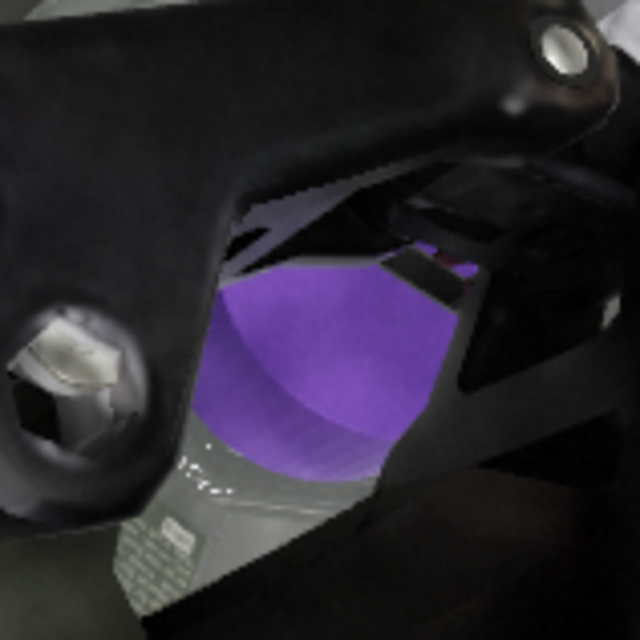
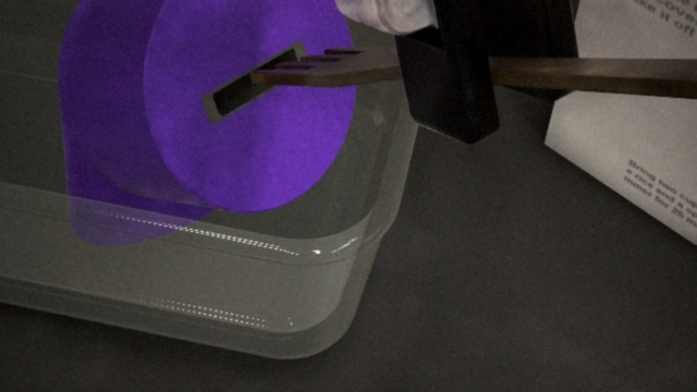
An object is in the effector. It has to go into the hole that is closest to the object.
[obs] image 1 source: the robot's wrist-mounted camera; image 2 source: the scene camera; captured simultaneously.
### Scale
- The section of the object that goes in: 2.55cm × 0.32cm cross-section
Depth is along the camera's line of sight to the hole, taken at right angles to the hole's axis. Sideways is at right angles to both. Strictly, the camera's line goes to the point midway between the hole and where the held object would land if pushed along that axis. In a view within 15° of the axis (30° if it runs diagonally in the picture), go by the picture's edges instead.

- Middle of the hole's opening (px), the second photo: x=257, y=82
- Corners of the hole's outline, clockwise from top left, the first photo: x=340, y=199, x=471, y=285, x=458, y=312, x=324, y=226
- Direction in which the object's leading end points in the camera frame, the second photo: [-0.49, -0.09, 0.87]
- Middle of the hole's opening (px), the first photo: x=399, y=257
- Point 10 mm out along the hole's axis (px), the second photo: x=281, y=83
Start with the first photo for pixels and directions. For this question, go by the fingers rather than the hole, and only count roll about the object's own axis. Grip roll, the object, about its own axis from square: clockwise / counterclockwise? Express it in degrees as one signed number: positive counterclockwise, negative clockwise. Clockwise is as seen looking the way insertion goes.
-8
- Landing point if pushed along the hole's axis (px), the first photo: x=386, y=276
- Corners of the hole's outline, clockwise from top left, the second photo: x=211, y=94, x=293, y=47, x=301, y=69, x=220, y=117
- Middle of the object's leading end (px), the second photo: x=293, y=65
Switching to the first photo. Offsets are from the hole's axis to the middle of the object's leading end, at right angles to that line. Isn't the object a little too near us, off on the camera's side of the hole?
Yes
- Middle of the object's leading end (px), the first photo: x=426, y=243
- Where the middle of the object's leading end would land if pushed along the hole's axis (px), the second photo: x=252, y=63
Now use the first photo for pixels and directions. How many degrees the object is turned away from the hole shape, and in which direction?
10° clockwise
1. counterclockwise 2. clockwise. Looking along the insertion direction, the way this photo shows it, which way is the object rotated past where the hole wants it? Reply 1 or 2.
2
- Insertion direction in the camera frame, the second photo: [-0.65, -0.09, 0.76]
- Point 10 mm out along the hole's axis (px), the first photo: x=422, y=237
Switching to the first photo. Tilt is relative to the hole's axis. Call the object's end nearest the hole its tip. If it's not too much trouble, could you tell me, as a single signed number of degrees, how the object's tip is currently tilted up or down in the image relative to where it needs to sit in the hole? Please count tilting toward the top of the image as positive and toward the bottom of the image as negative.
+11°
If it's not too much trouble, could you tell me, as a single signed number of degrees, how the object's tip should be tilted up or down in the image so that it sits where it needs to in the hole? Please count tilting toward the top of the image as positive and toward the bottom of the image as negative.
-11°
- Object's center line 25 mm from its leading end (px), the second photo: x=341, y=66
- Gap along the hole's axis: 17.1 mm
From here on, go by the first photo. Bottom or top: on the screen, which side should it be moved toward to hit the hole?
top
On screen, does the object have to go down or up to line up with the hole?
Up
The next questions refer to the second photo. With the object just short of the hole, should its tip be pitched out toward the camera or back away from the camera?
Out toward the camera
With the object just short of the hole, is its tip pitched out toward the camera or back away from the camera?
Back away from the camera
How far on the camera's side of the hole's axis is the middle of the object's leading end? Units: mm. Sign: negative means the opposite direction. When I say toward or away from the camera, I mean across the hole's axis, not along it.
1.9
